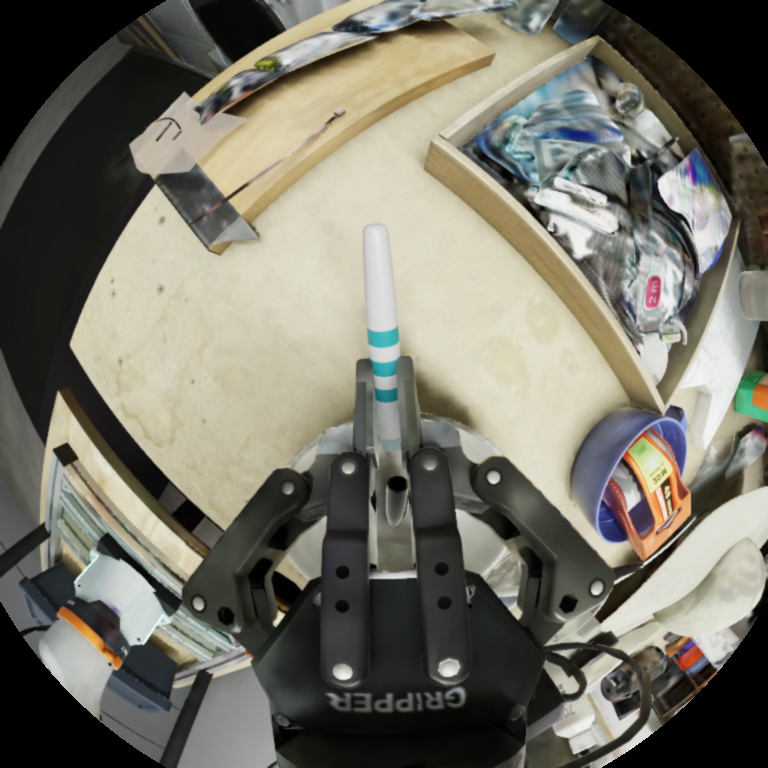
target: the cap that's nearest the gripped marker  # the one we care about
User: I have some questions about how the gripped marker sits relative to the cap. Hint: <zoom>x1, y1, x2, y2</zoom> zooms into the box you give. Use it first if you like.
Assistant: <zoom>320, 390, 470, 540</zoom>
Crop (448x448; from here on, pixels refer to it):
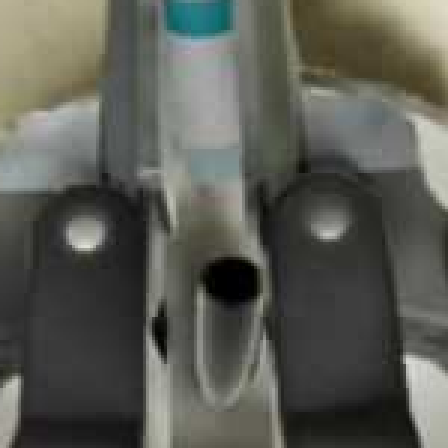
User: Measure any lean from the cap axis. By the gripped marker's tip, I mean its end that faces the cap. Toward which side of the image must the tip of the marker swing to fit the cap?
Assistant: Left
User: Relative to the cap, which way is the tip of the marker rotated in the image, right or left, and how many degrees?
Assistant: Right, 4.8 degrees
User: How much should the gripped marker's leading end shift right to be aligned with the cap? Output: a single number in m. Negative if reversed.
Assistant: 0.0042
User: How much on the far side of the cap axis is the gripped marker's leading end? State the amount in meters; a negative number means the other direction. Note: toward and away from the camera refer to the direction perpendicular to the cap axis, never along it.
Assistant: -0.0033
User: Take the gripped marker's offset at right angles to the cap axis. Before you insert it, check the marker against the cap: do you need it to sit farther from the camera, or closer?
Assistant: Farther
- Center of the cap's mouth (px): (232, 279)
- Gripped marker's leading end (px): (214, 190)
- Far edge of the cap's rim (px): (233, 257)
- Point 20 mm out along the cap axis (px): (237, 215)
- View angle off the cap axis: 34.3 deg
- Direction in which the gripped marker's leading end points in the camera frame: [0.07, 0.80, 0.60]
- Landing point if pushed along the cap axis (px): (209, 292)
